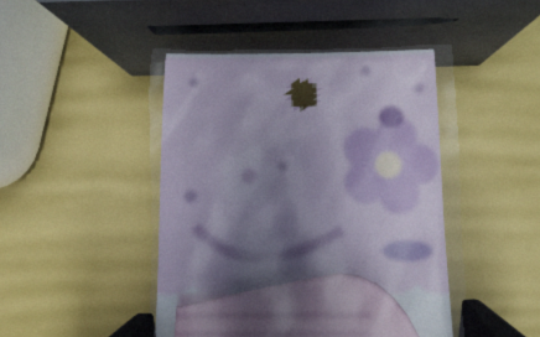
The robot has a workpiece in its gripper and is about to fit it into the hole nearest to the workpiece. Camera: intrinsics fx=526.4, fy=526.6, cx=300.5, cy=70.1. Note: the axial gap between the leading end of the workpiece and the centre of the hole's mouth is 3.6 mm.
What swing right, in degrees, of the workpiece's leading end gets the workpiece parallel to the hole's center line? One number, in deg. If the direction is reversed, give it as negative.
0
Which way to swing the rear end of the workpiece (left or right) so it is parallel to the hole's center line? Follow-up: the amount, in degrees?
0°
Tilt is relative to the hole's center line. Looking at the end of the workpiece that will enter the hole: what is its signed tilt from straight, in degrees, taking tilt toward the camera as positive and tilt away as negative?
2°
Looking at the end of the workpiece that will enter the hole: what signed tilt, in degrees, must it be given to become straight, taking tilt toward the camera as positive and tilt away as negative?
-2°
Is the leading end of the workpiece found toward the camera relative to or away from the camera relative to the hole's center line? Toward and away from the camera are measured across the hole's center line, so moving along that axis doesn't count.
away
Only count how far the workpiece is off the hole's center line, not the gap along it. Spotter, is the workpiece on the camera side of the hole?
No
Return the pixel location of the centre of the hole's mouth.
(303, 26)
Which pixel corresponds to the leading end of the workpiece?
(302, 45)
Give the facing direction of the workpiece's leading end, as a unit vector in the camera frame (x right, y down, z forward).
[-0.03, -0.97, 0.22]
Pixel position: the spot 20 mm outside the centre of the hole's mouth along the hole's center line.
(307, 118)
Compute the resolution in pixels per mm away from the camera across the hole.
1.6
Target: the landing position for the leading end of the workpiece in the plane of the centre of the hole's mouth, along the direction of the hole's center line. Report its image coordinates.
(301, 30)
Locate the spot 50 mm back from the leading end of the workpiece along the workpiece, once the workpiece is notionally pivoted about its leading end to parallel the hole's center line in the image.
(310, 293)
